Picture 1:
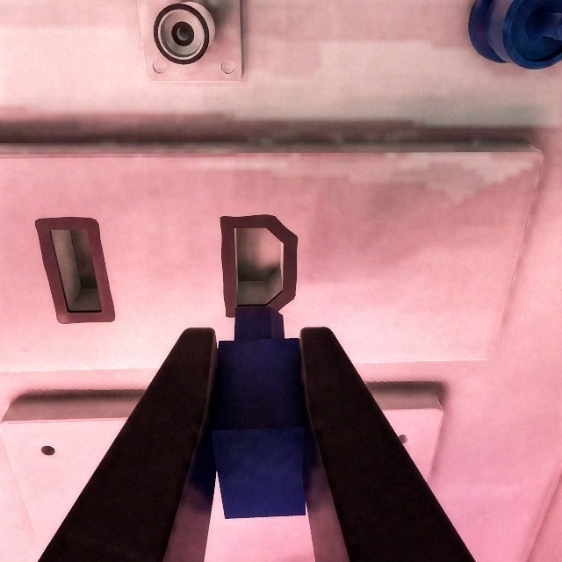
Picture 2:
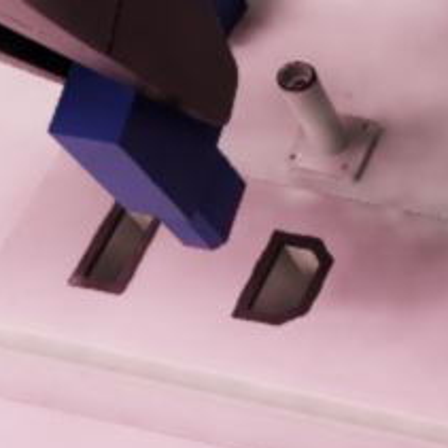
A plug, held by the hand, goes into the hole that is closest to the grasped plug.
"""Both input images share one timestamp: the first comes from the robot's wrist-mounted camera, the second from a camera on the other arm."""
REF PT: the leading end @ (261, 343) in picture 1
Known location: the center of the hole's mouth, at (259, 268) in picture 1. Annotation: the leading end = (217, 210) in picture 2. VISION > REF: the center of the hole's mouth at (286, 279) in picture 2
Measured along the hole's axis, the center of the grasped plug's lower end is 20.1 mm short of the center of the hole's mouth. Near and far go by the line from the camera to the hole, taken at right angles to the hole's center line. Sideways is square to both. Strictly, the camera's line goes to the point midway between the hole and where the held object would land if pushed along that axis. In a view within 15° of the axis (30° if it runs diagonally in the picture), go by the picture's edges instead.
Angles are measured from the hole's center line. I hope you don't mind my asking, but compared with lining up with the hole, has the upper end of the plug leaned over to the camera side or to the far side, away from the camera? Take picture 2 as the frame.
Camera side

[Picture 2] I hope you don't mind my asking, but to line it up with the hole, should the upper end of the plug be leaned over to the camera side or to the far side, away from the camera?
Far side
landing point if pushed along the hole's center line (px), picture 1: (259, 286)

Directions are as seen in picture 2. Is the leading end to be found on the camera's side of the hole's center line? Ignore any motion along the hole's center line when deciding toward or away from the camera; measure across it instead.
yes

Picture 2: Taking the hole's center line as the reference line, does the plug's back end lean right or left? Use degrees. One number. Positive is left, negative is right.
6

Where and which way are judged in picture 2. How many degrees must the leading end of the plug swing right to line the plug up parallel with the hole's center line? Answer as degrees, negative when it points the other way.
-6
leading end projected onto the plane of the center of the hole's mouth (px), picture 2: (278, 295)
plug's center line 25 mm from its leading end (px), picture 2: (109, 90)
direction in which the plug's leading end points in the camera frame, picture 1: [-0.04, -0.60, 0.80]
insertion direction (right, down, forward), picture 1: [-0.05, -0.49, 0.87]
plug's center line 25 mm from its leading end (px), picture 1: (261, 467)

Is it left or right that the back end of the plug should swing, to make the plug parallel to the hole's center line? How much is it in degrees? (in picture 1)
right, 1 degree

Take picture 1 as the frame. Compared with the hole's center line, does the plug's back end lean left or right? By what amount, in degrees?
left, 1 degree
